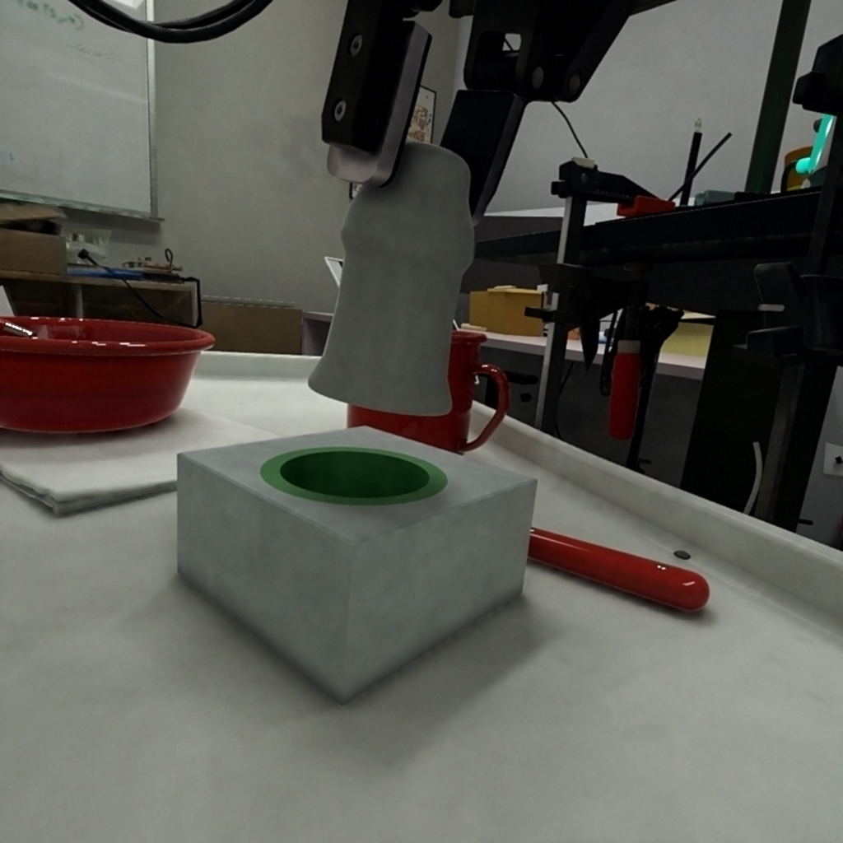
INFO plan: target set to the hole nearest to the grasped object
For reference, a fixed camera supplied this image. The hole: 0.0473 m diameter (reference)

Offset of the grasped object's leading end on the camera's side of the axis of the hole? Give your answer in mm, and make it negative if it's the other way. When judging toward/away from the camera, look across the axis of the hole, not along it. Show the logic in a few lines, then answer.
Leading end at x=379, y=398, hole at x=356, y=471
Gap along the axis ≈ 24.9 mm
Pushed straight in, it lands at x=374, y=475
Its miss has a component of 2.8 px towards the camera
Scale that way ≈ 0.97 px/mm
Offset = 2.8 / 0.97 = 2.9 mm
=> 2.9
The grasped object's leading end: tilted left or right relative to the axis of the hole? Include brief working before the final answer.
Leading end at x=379, y=398
50 mm back along its center line: x=410, y=230
If it were straight, that would be at x=392, y=227
The difference has a component of 17.7 px right
At about 3.47 px/mm, that's 17.7 / 3.47 = 5.1 mm
Its back end leans asin(5.1 / 50) = 6° that way, so its leading end points left
=> left
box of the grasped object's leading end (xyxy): [307, 382, 450, 416]
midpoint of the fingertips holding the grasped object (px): x=408, y=204
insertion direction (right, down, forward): [-0.09, 0.97, 0.21]
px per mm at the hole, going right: 3.1
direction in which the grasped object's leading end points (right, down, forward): [-0.19, 0.96, 0.19]
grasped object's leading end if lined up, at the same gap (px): x=361, y=395
